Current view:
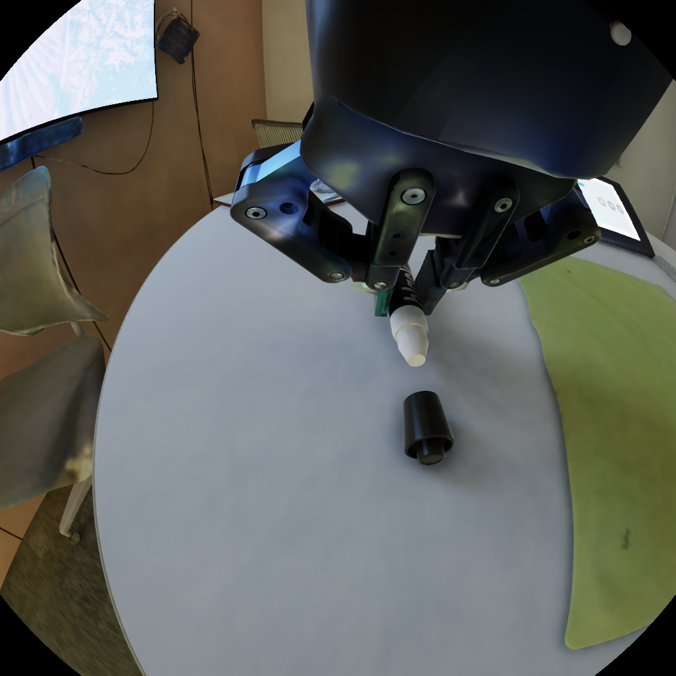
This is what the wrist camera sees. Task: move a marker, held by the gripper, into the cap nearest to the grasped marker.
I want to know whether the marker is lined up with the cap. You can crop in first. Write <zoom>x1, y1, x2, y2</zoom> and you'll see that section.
<zoom>320, 290, 500, 470</zoom>
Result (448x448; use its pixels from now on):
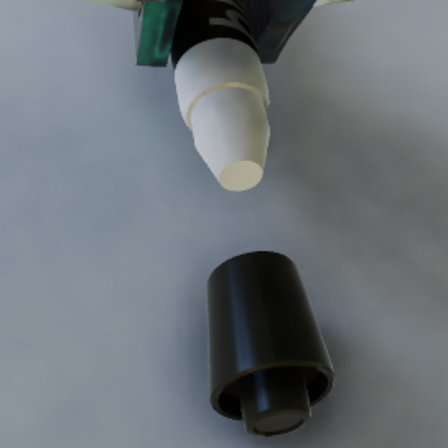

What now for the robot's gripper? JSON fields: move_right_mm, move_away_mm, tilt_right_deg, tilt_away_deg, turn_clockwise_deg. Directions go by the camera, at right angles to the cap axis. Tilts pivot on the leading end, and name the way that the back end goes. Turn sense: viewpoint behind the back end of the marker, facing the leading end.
{"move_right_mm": -2.0, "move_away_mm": 9.1, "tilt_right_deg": -1, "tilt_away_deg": 2, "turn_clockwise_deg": 0}
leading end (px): [240, 176]
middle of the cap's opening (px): [252, 279]
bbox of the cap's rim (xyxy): [210, 253, 293, 303]
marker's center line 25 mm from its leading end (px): [220, 84]
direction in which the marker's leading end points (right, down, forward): [-0.03, 0.69, -0.73]
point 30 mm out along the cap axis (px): [225, 158]
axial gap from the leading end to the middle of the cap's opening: 15.9 mm
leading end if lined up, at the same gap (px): [237, 210]
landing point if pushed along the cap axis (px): [256, 245]
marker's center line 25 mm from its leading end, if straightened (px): [218, 88]
